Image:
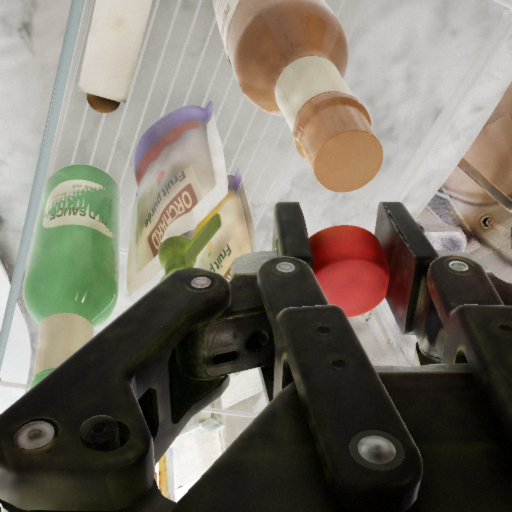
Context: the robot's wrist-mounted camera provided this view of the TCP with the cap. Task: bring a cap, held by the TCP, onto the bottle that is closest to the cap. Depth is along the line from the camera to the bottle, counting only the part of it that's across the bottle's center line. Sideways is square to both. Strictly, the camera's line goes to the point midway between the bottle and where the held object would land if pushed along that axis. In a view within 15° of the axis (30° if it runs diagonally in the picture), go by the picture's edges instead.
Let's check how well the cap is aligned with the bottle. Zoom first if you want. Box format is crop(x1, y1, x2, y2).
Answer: crop(200, 90, 430, 320)
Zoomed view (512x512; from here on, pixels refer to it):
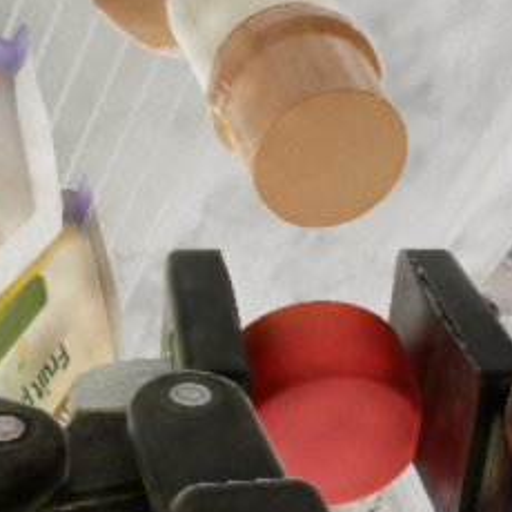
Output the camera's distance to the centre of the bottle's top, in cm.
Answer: 19.0 cm
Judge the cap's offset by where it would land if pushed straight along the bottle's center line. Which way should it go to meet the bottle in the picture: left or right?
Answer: Right
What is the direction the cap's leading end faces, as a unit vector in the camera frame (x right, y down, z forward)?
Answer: [-0.03, -0.69, 0.72]
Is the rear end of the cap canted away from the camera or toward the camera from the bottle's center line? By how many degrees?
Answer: 0.3° away
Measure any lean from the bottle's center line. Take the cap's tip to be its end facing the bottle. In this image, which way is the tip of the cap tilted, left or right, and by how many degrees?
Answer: Right, 7.8 degrees
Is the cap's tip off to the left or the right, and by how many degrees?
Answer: The right, 7.8°
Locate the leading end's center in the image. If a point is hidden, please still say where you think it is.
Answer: (309, 374)
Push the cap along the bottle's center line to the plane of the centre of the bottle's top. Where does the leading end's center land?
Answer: (255, 239)
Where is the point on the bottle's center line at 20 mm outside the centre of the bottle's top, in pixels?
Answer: (371, 242)
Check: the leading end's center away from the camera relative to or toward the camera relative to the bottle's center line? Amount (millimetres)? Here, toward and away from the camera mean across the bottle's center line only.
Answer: 6.9 mm away
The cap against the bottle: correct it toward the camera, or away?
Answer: toward the camera
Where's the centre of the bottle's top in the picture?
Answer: (330, 161)
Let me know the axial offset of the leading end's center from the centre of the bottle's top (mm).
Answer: 30.7
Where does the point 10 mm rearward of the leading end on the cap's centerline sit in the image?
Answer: (319, 431)
